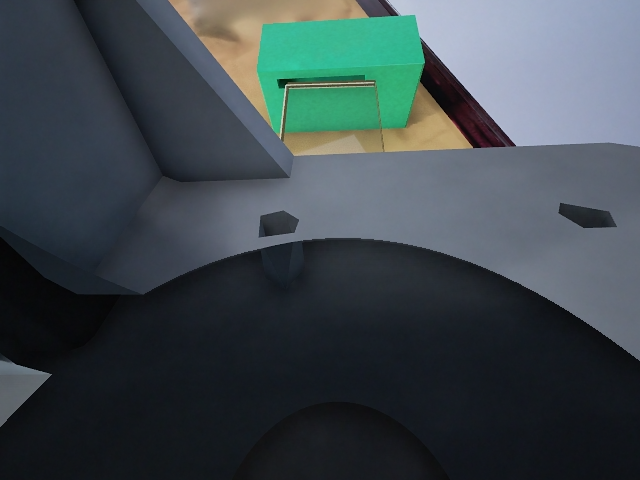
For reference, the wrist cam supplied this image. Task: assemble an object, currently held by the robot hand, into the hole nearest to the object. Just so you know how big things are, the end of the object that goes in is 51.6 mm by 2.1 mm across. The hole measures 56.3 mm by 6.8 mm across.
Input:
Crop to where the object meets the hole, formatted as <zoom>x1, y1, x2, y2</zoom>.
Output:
<zoom>240, 0, 430, 190</zoom>
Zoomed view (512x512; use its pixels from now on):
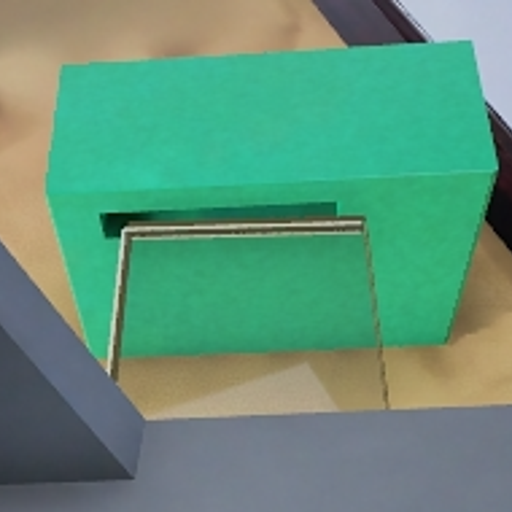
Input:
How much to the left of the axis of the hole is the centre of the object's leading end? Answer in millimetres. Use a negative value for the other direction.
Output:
-5.6
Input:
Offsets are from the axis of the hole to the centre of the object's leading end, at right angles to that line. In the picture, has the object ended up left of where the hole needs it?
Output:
No
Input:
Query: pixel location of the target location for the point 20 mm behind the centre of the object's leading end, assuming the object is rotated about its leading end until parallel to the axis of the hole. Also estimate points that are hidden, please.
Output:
(245, 291)
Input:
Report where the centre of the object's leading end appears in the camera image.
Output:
(244, 221)
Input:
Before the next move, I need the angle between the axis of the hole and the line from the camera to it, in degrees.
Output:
38
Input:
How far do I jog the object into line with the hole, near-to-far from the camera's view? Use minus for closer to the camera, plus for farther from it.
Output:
+13.0 mm
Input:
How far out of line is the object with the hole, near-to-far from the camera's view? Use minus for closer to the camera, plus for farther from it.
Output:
-13.0 mm
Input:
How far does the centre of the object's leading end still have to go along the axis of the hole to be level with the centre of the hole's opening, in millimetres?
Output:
16.9 mm
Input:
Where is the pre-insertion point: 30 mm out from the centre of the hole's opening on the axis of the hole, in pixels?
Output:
(219, 316)
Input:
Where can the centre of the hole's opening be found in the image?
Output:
(219, 220)
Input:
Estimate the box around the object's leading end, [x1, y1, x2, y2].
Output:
[126, 211, 364, 231]
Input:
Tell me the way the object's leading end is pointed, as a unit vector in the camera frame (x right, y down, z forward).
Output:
[0.01, -0.90, 0.43]
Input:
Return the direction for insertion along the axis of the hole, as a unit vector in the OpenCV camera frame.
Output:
[0.00, -0.92, 0.39]
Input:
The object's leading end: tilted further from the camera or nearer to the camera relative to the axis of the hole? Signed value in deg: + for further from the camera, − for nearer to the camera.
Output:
3
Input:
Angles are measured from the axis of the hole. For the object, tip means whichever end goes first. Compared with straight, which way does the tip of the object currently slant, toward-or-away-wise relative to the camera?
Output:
Away from the camera
